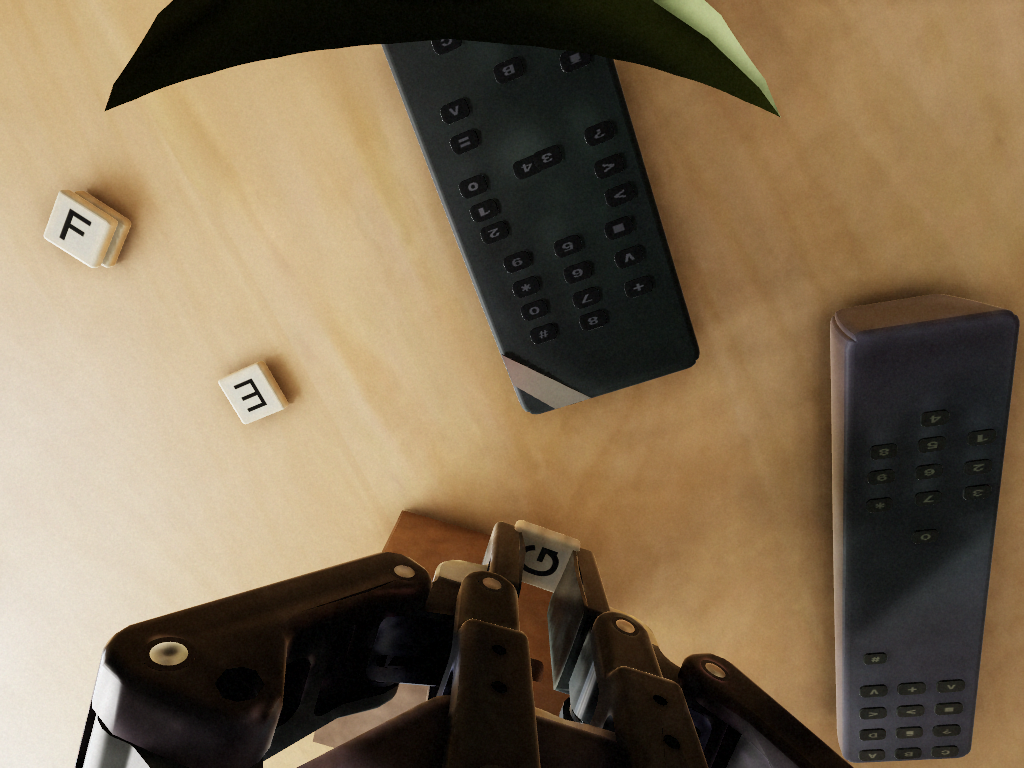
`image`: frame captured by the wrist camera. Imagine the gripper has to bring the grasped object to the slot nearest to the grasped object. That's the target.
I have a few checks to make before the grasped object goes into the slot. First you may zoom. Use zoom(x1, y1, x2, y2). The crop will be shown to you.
zoom(340, 490, 610, 760)
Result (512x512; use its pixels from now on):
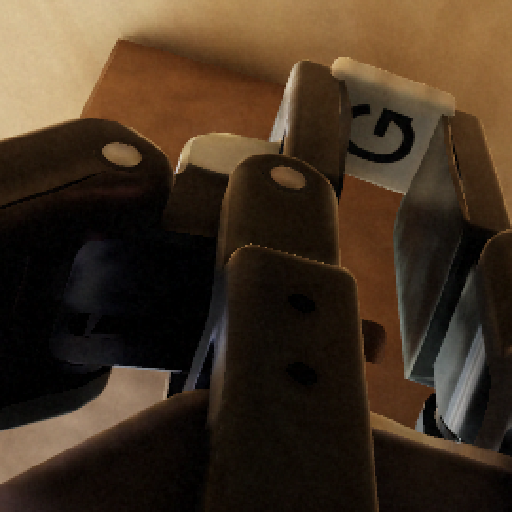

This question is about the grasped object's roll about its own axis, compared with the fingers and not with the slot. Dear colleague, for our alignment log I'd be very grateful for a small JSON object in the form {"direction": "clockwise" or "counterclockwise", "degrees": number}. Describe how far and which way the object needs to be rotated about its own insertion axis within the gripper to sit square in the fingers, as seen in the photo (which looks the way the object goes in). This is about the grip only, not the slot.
{"direction": "counterclockwise", "degrees": 2}

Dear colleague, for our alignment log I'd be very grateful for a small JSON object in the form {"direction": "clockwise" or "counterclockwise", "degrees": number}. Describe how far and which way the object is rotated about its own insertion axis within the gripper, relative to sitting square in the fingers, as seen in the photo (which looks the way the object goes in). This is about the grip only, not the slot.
{"direction": "clockwise", "degrees": 2}

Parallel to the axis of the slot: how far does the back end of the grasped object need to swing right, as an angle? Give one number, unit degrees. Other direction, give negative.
-4

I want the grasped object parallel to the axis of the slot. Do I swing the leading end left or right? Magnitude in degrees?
4° right

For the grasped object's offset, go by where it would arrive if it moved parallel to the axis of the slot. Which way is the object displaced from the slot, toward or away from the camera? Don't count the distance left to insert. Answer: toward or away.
away

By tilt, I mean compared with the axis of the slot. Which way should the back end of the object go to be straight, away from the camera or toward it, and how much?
Away from the camera, 6 degrees.

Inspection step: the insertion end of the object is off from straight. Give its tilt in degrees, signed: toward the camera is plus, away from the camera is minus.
-6°
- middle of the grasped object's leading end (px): (356, 170)
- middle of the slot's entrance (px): (315, 325)
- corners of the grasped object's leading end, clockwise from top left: (300, 141), (416, 181), (414, 201), (295, 160)
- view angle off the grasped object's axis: 47°
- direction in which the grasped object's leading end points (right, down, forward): [-0.30, 0.84, 0.46]
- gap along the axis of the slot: 25.4 mm
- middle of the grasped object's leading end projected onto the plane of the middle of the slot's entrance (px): (313, 296)
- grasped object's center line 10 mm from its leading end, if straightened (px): (375, 118)
